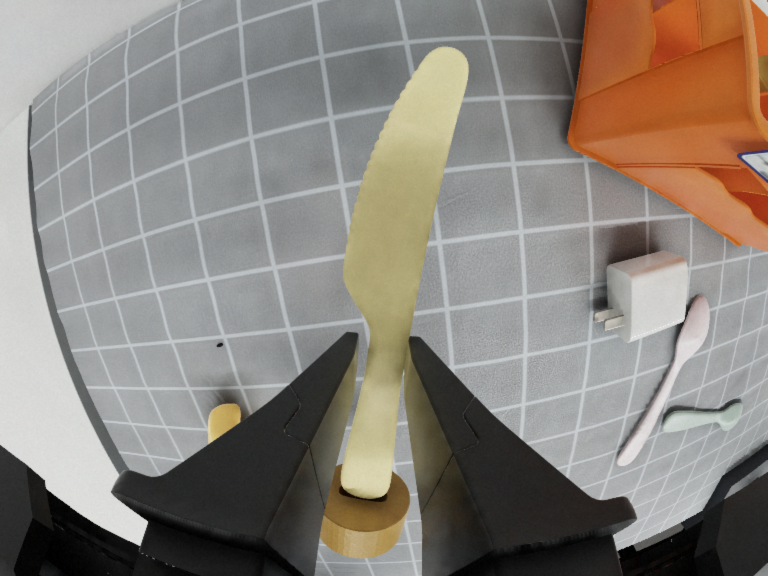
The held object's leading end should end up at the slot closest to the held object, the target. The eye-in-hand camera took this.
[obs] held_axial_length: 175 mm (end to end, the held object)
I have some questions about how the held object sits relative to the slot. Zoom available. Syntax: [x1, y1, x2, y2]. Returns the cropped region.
[220, 336, 460, 576]
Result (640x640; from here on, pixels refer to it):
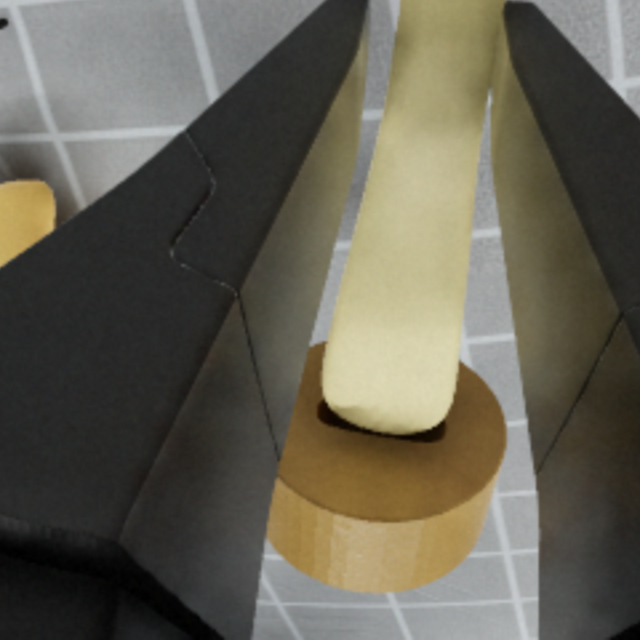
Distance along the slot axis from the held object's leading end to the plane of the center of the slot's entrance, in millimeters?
3 mm
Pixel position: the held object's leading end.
(381, 426)
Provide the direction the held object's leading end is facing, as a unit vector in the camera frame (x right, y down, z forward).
[-0.12, 0.91, 0.40]
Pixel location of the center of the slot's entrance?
(381, 419)
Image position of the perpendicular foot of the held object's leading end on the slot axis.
(382, 410)
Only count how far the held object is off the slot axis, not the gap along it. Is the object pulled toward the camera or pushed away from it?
pulled
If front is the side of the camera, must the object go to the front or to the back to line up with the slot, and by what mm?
To the back, 4 mm.
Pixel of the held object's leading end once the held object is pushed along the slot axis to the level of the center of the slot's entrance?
(380, 435)
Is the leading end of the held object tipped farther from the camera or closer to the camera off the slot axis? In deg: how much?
8° farther
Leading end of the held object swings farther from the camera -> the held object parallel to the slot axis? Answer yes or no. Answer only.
No
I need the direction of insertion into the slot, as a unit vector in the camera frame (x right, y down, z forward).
[-0.12, 0.96, 0.27]
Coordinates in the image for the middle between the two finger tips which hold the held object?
(444, 16)
